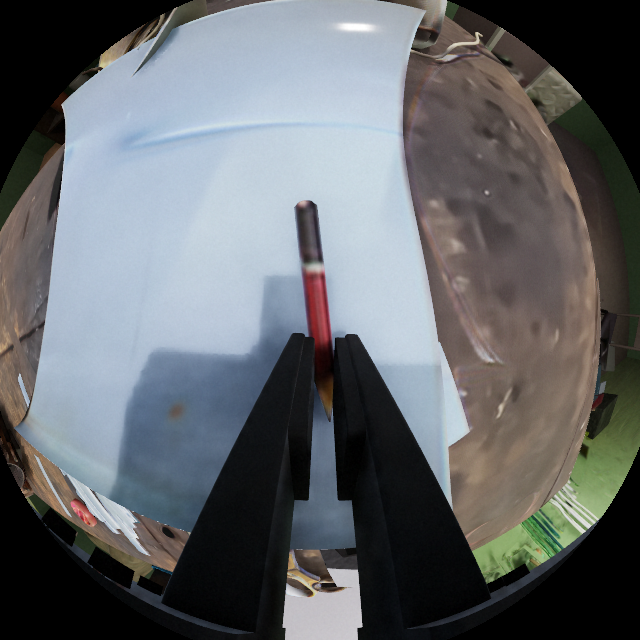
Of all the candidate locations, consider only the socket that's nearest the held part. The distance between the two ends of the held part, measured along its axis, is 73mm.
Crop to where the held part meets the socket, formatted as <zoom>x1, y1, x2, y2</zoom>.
<zoom>140, 260, 500, 620</zoom>
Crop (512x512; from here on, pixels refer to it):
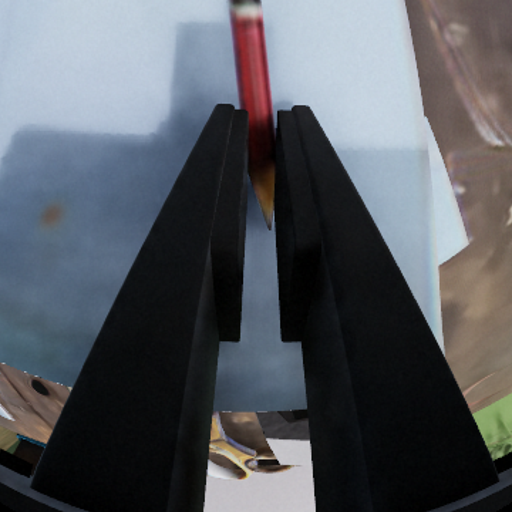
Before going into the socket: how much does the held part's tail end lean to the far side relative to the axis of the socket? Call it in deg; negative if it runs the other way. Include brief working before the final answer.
Leading end at x=269, y=229
50 mm back along its center line: x=246, y=17
If it were straight, that would be at x=222, y=22
The difference has a component of 1.6 px to the near side
At about 0.73 px/mm, that's 1.6 / 0.73 = 2.2 mm
Its tail end leans asin(2.2 / 50) = 3° that way, so its leading end points to the far side
=> -3
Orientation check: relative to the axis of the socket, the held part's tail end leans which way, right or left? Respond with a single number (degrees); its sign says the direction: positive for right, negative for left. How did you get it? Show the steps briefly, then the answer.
Leading end at x=269, y=229
50 mm back along its center line: x=246, y=17
If it were straight, that would be at x=222, y=22
The difference has a component of 23.7 px right
At about 4.59 px/mm, that's 23.7 / 4.59 = 5.2 mm
Its tail end leans asin(5.2 / 50) = 6° that way, so its leading end points left
=> 6
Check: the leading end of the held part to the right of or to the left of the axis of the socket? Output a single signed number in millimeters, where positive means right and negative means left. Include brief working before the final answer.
Leading end at x=269, y=229, socket at x=297, y=408
Gap along the axis ≈ 78.2 mm
Pushed straight in, it lands at x=313, y=399
Its miss has a component of 17.4 px right
Scale that way ≈ 2.85 px/mm
Offset = 17.4 / 2.85 = 6.1 mm
=> 6.1
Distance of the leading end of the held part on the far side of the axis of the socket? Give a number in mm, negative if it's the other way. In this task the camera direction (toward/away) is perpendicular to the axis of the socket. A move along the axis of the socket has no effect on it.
2.1
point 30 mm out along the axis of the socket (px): x=282, y=363
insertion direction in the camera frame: [0.22, 0.97, 0.06]
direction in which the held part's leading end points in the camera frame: [0.11, 0.99, 0.10]
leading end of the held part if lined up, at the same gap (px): x=245, y=239
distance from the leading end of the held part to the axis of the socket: 6.5 mm
